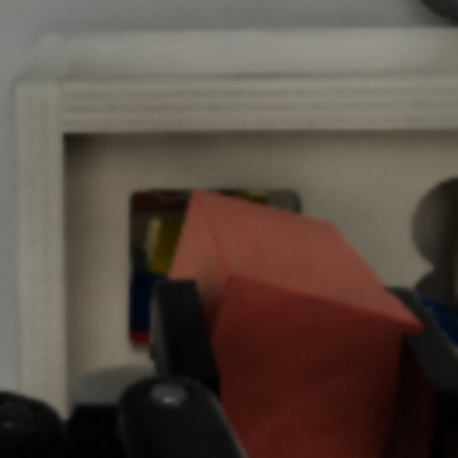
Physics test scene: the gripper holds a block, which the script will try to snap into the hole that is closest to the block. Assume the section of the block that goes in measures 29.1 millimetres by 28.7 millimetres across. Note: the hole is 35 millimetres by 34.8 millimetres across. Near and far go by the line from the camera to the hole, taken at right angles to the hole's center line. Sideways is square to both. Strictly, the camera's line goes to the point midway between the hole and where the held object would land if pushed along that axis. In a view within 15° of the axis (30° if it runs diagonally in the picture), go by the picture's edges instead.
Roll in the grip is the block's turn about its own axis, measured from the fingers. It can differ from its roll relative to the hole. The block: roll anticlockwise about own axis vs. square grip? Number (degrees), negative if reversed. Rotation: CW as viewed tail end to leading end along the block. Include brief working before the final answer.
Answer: Across its leading end, its midline runs from [173, 255] to [313, 289]
Square in the fingers, that would run from [171, 270] to [316, 274]
So it's rolled about 13° clockwise
Final answer: -13
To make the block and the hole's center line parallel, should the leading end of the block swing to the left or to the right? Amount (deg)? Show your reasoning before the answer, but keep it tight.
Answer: Leading end at [243, 272]
50 mm back along its center line: [285, 365]
If it were straight, that would be at [290, 365]
The difference has a component of 5.1 px to the left
At about 6.62 px/mm, that's 5.1 / 6.62 = 0.8 mm
Its tail end leans asin(0.8 / 50) = 1° that way, so its leading end points to the right
Final answer: left, 1 deg
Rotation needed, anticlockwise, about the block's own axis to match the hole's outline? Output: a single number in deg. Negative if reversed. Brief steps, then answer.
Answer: Across its leading end, its midline runs from [173, 255] to [313, 289]
Matched to the hole, that would run from [171, 272] to [316, 272]
So it's rolled about 14° clockwise
Final answer: 14
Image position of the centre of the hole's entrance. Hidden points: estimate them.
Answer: [212, 272]
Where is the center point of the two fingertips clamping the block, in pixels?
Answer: [274, 335]
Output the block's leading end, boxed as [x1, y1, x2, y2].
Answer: [155, 186, 335, 356]
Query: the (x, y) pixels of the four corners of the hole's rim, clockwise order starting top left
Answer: [128, 190], [299, 189], [293, 351], [128, 351]
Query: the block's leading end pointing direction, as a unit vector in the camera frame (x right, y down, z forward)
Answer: [0.04, -0.24, 0.97]
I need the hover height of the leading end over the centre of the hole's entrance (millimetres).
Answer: 8.7 mm
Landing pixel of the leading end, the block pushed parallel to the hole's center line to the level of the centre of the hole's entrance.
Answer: [237, 260]
